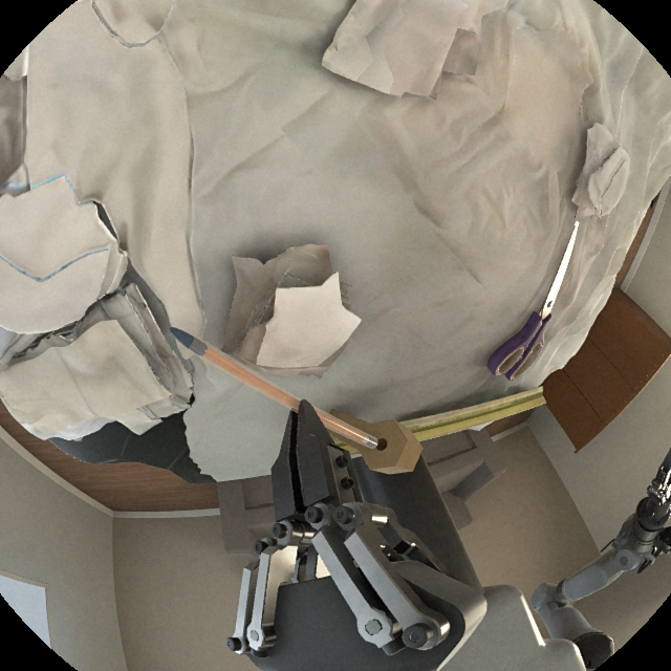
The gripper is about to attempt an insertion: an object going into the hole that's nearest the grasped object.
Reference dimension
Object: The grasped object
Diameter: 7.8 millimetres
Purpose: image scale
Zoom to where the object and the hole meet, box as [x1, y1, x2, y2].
[330, 410, 440, 520]
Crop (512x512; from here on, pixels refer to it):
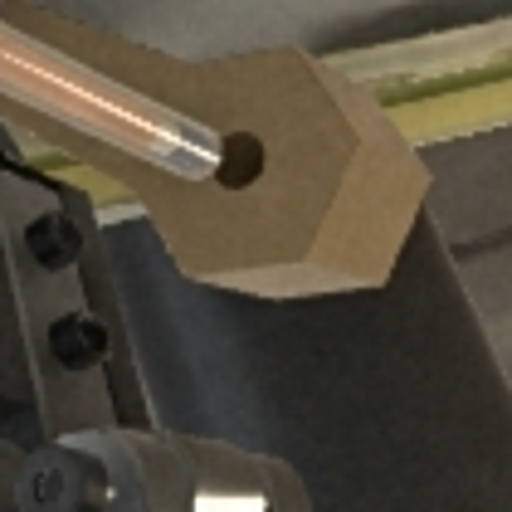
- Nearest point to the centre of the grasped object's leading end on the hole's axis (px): (159, 126)
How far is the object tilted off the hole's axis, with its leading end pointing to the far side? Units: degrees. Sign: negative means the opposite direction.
-8.4
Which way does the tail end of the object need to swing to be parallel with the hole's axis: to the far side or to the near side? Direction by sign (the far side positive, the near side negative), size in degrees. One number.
-8.4
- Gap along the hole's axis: 26.2 mm
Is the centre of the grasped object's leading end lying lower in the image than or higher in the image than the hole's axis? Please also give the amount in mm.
Lower, 1.5 mm
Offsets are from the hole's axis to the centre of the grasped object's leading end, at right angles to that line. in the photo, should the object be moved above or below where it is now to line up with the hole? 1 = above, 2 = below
1
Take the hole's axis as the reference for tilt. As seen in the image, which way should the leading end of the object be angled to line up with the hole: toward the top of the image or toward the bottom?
top
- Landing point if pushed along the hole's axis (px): (278, 186)
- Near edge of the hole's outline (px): (262, 170)
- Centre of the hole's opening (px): (238, 160)
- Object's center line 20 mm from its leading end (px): (117, 114)
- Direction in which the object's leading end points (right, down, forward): [0.65, 0.52, 0.55]
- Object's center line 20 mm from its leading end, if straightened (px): (131, 126)
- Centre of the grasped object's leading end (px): (201, 155)
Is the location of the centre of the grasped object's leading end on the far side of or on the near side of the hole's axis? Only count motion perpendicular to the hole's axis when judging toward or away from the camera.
Near side
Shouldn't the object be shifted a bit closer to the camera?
No
